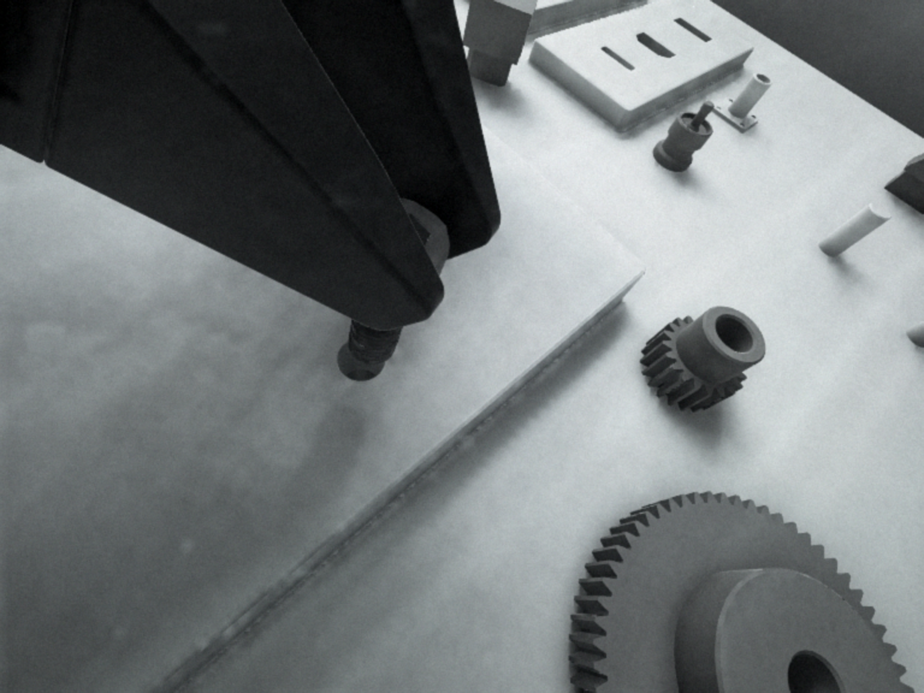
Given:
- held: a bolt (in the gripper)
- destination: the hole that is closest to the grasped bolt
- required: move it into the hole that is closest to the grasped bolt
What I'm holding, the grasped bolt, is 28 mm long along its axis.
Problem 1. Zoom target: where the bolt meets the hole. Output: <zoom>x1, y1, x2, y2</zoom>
<zoom>310, 290, 440, 420</zoom>
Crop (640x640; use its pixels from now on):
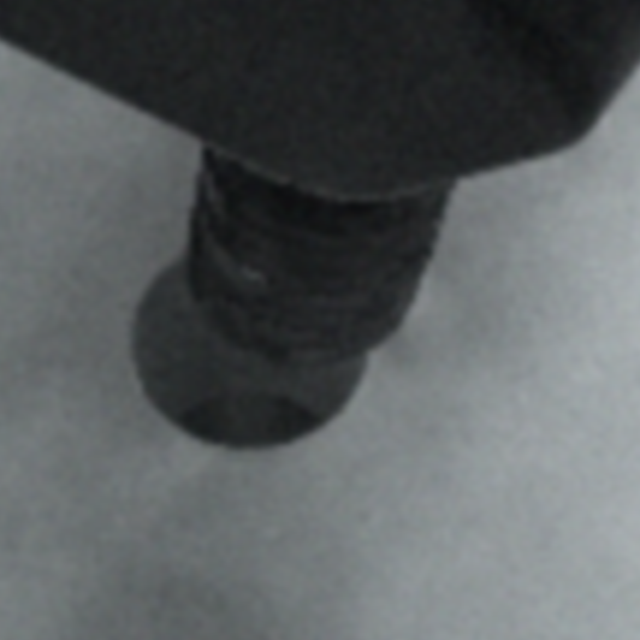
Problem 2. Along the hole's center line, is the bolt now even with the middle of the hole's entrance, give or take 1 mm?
No
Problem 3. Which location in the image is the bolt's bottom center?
(302, 269)
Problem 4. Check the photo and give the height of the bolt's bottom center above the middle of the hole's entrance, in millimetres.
9 mm
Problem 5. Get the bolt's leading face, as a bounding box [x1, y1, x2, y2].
[185, 172, 416, 371]
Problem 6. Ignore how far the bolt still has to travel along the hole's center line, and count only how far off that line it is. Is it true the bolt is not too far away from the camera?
Yes
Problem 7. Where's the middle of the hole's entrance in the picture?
(250, 340)
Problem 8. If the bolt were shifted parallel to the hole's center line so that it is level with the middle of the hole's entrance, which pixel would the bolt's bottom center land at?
(295, 379)
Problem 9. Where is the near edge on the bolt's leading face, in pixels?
(298, 373)
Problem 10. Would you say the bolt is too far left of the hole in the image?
No
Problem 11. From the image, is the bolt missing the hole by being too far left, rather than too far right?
No
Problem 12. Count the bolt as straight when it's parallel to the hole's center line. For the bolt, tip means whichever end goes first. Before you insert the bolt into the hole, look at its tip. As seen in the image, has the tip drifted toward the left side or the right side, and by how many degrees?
The left side, 5 degrees
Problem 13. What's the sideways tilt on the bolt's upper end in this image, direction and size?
Right, 5°
